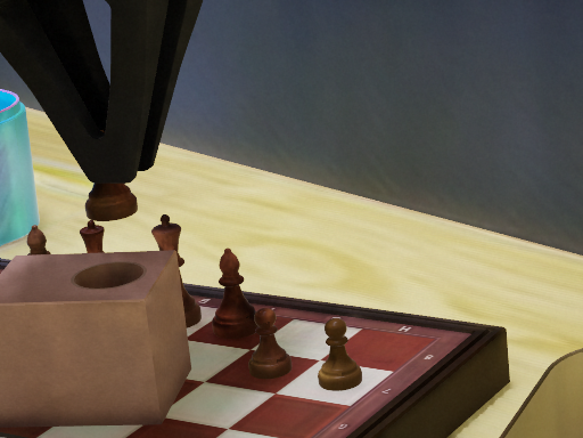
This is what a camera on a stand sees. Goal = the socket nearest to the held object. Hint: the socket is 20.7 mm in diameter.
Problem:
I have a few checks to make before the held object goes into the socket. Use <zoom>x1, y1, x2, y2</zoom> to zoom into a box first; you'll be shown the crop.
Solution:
<zoom>40, 130, 220, 310</zoom>
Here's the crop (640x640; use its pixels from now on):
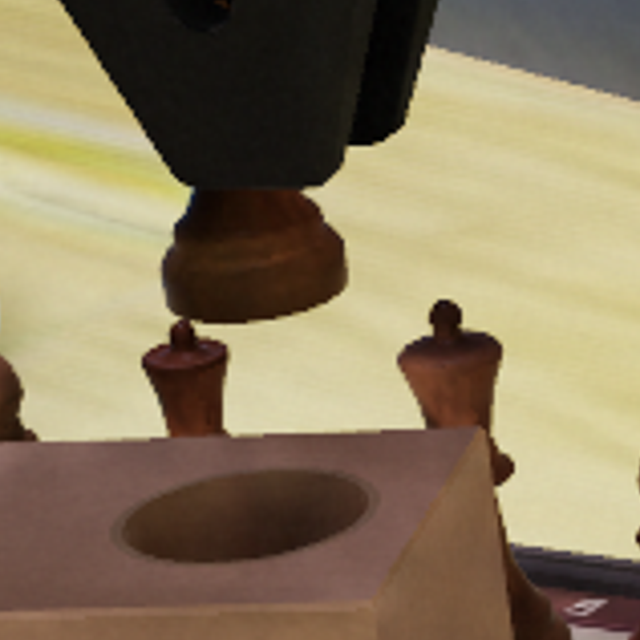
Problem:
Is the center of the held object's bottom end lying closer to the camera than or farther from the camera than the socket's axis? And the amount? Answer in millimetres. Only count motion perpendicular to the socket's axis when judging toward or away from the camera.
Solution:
Farther, 10.7 mm
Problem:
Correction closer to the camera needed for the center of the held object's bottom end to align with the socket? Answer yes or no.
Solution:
Yes
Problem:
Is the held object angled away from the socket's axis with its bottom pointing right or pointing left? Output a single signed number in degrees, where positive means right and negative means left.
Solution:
0.3
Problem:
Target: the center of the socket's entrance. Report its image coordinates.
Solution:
(245, 516)
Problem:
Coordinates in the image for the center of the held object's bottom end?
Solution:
(257, 295)
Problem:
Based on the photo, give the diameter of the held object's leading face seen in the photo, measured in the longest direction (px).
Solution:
185 px
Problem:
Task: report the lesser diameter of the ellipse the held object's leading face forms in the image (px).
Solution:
56 px
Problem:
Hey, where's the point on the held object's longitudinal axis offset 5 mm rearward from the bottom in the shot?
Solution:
(249, 238)
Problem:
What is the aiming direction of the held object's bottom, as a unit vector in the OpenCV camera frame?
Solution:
[0.11, 0.94, 0.31]
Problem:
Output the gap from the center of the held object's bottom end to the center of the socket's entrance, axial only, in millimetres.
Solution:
15.4 mm
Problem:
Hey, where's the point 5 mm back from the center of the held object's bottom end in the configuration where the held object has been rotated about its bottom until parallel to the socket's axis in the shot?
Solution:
(250, 239)
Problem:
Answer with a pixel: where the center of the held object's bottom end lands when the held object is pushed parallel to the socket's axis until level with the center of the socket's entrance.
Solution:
(281, 466)
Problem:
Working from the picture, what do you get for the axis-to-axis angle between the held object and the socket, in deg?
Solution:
1.2 deg
